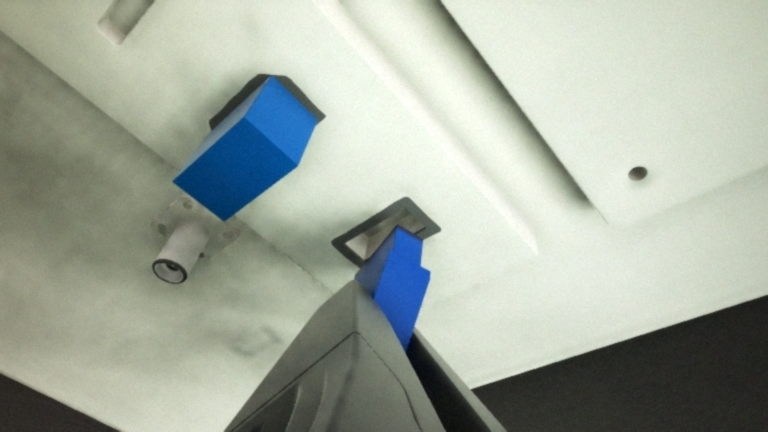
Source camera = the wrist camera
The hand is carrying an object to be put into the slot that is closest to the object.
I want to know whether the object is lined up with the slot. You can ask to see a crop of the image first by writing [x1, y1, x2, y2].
[310, 180, 510, 380]
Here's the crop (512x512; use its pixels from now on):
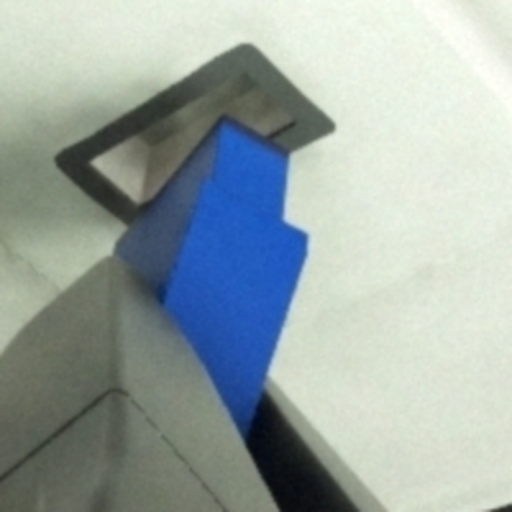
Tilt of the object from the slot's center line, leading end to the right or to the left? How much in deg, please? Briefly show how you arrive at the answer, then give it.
Leading end at x=199, y=199
10 mm back along its center line: x=183, y=283
If it were straight, that would be at x=185, y=289
The difference has a component of 2.3 px to the left
At about 12.74 px/mm, that's 2.3 / 12.74 = 0.2 mm
Its back end leans asin(0.2 / 10) = 1° that way, so its leading end points to the right
Answer: right, 1 degree
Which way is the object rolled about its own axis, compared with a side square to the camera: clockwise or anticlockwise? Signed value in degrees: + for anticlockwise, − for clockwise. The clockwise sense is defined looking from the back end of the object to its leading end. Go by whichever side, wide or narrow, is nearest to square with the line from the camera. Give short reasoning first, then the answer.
Across its leading end, its midline runs from x=166, y=181 to x=231, y=216
Square to the camera, that would run from x=161, y=192 to x=236, y=206
So it's rolled about 24° clockwise
Answer: -24
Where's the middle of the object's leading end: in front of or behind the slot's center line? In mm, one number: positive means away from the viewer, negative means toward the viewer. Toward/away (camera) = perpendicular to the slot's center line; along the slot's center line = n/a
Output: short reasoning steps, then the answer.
Leading end at x=199, y=199, slot at x=188, y=145
Gap along the axis ≈ 7.0 mm
Pushed straight in, it lands at x=208, y=142
Its miss has a component of 5.6 px toward the viewer
Scale that way ≈ 8.15 px/mm
Offset = 5.6 / 8.15 = 0.7 mm
Answer: -0.7
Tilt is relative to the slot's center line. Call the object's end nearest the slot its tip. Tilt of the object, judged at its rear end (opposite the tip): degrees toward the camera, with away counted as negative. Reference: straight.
4°
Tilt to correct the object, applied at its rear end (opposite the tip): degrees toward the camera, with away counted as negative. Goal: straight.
-4°
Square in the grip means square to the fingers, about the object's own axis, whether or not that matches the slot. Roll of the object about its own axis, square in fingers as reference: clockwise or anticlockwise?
anticlockwise
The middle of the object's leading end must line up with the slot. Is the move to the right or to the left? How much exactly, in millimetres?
left, 1.7 mm
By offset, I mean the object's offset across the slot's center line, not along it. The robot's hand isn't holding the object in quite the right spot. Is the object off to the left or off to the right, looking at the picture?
It's off to the right.
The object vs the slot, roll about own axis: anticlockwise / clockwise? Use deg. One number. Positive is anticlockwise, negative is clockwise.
18
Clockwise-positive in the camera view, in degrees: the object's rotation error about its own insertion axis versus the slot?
-18°
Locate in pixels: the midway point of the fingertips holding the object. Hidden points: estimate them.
x=158, y=344
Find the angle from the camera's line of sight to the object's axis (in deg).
42 degrees
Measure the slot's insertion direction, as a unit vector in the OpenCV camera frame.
[0.12, -0.65, 0.75]
